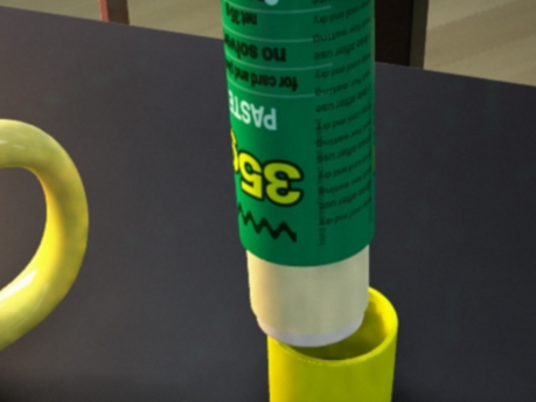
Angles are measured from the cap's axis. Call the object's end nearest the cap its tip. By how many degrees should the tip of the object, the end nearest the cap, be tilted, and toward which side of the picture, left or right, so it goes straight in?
2.3° to the left
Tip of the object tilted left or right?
Right
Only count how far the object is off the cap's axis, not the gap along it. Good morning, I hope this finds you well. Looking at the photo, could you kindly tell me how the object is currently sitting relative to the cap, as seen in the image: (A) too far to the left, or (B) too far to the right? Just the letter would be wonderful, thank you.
A
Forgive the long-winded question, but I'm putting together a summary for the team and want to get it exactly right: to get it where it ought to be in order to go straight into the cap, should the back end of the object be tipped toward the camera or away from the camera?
Toward
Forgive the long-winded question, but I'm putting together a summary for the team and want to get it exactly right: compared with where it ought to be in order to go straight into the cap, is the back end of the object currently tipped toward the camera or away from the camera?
Away
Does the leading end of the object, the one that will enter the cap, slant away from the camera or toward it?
toward
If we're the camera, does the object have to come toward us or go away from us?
away from us
